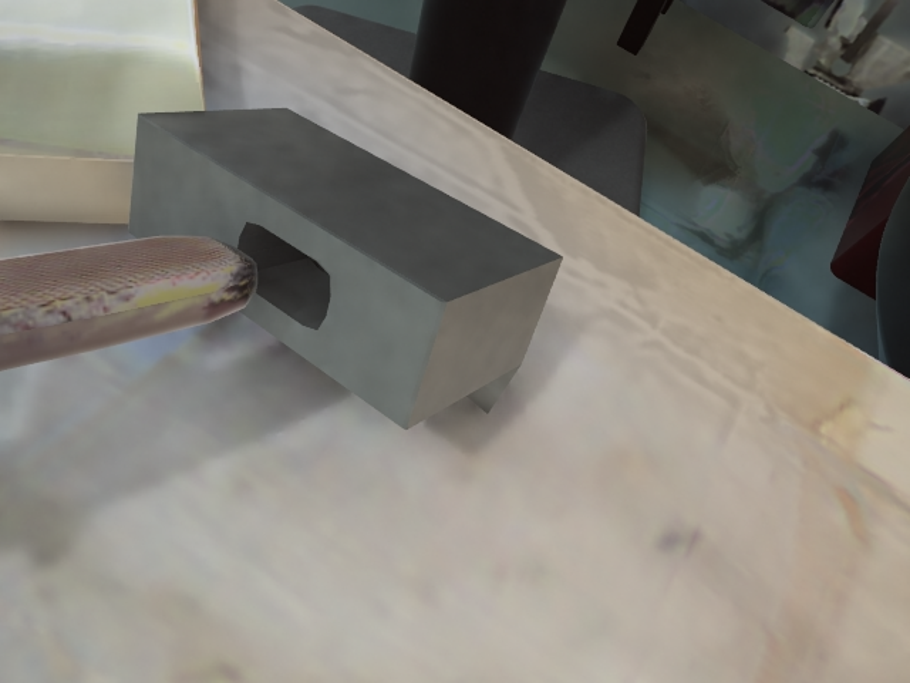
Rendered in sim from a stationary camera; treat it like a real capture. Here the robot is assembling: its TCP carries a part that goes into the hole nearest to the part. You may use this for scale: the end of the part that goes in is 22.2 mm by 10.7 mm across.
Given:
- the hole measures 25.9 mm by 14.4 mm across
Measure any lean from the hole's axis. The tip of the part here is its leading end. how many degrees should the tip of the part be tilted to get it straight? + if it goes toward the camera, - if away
-12°
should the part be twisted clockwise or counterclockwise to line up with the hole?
clockwise
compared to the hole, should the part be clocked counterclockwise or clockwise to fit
clockwise
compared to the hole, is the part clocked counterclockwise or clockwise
counterclockwise
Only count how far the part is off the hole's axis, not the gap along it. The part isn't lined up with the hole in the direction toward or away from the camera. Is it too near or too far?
Too near
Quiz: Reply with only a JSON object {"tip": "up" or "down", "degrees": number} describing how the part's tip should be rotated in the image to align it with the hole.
{"tip": "up", "degrees": 4}
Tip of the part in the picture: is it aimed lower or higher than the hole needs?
lower
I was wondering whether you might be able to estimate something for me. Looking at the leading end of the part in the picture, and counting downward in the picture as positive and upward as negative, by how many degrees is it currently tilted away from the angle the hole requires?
+4°
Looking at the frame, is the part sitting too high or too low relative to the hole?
Too high
